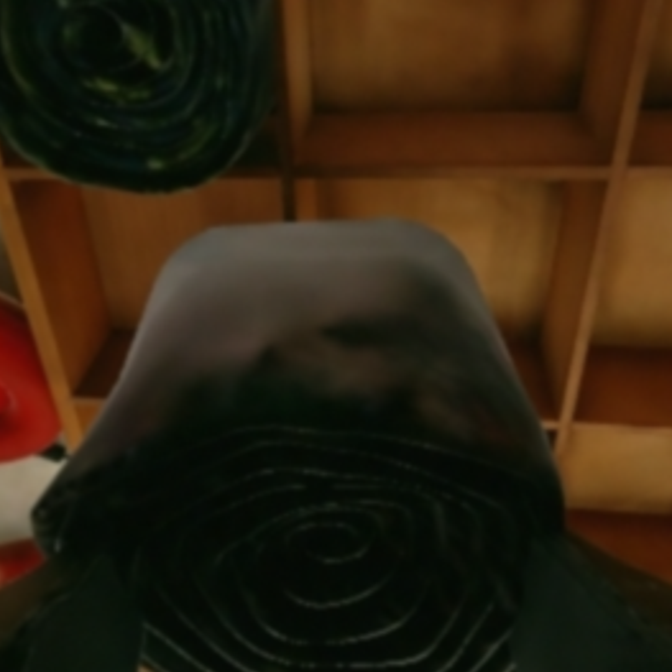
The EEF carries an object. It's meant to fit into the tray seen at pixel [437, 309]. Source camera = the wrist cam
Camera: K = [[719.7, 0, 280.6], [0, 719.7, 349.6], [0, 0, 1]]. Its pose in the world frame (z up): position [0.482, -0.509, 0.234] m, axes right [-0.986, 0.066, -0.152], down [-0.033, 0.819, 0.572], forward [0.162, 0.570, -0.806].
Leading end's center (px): [314, 366]
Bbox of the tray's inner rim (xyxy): [293, 176, 610, 422]
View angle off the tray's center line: 31.8°
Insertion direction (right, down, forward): [0.15, -0.57, 0.81]
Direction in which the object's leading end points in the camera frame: [0.03, -0.56, 0.83]
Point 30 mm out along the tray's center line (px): [439, 370]
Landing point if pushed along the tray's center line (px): [328, 292]
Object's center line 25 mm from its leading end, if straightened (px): [301, 430]

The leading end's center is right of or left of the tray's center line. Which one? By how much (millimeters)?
32.2 mm left

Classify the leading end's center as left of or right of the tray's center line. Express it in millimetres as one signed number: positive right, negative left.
-32.2

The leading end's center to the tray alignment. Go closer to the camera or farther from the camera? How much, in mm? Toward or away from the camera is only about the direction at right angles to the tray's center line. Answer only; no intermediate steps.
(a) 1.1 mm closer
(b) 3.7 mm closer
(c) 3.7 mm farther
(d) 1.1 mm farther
c

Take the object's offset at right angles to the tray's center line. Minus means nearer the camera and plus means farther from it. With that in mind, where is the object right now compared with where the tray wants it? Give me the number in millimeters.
-3.7 mm

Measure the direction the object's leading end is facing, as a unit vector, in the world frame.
[0.13, 0.01, -0.99]

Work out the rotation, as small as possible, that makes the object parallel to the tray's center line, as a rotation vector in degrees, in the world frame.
[-1, 7, 0]

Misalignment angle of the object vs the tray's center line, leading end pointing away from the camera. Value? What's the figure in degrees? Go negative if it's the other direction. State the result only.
1.0

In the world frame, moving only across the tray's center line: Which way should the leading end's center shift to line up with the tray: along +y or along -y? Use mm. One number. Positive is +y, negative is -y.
5.2

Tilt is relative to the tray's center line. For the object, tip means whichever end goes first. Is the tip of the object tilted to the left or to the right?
The tip is tilted to the left.

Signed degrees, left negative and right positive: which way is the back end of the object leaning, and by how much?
+7.2°

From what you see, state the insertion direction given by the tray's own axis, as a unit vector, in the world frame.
[0.00, 0.00, -1.00]
